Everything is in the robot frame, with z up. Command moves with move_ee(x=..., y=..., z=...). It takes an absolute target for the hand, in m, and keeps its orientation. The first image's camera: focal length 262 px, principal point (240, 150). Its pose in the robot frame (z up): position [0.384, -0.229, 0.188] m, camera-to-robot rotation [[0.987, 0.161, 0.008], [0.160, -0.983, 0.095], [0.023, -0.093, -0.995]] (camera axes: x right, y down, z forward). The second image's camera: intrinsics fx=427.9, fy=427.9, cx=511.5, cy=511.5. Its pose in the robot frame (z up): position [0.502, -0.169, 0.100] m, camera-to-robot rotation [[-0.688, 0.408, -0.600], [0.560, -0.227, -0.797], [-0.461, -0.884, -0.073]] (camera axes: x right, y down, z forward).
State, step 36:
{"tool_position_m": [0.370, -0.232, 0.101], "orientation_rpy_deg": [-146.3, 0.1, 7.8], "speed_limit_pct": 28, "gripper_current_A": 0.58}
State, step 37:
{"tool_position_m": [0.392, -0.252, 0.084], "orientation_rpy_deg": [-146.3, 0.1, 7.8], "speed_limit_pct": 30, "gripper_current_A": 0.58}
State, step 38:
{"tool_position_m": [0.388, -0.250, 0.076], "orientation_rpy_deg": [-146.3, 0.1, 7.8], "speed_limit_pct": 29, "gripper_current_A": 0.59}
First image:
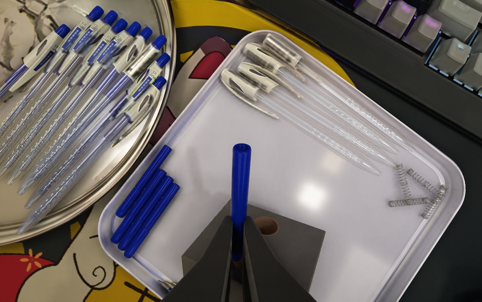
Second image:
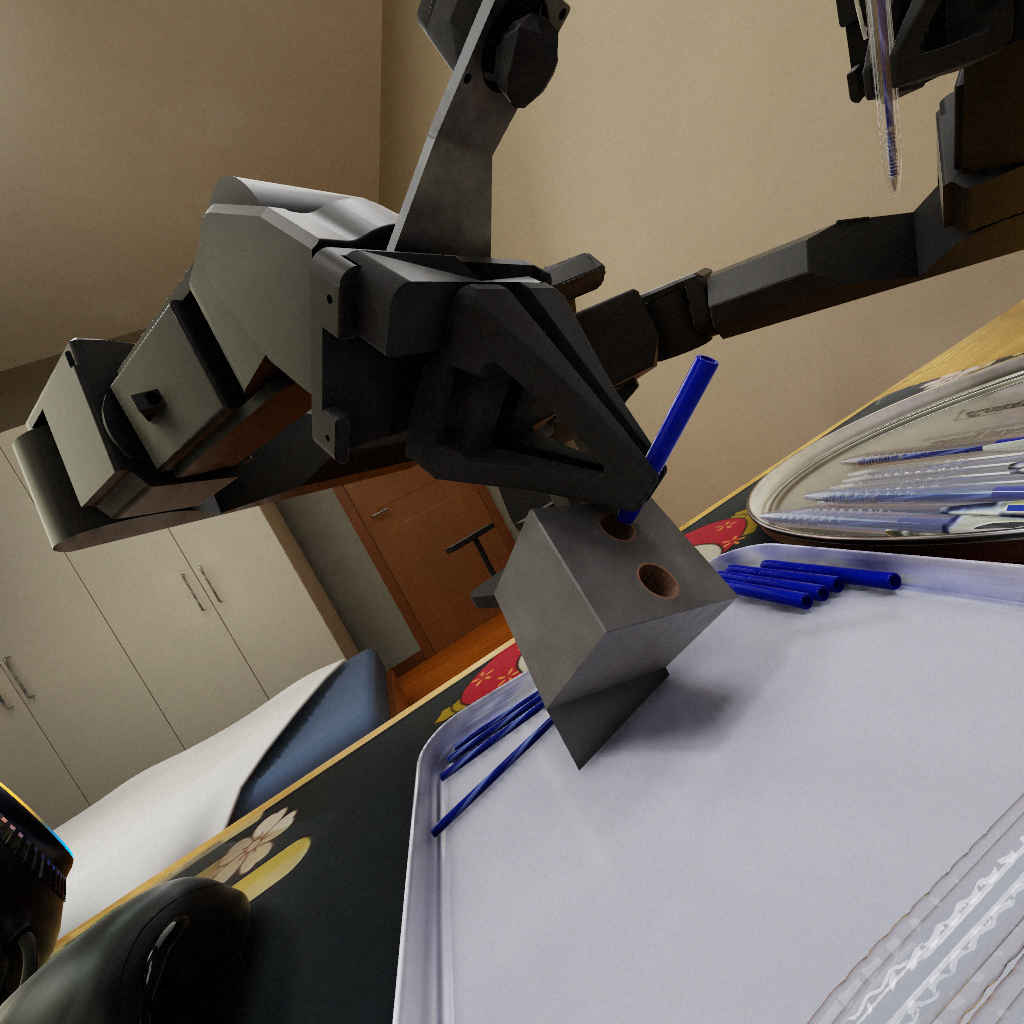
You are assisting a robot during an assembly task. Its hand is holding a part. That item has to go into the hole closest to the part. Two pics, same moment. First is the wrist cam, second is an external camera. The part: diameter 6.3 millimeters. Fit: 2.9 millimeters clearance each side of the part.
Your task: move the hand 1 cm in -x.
move_ee(x=0.378, y=-0.250, z=0.076)

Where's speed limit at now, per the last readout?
29%

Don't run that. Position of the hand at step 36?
[0.370, -0.232, 0.101]

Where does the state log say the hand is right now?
[0.388, -0.250, 0.076]
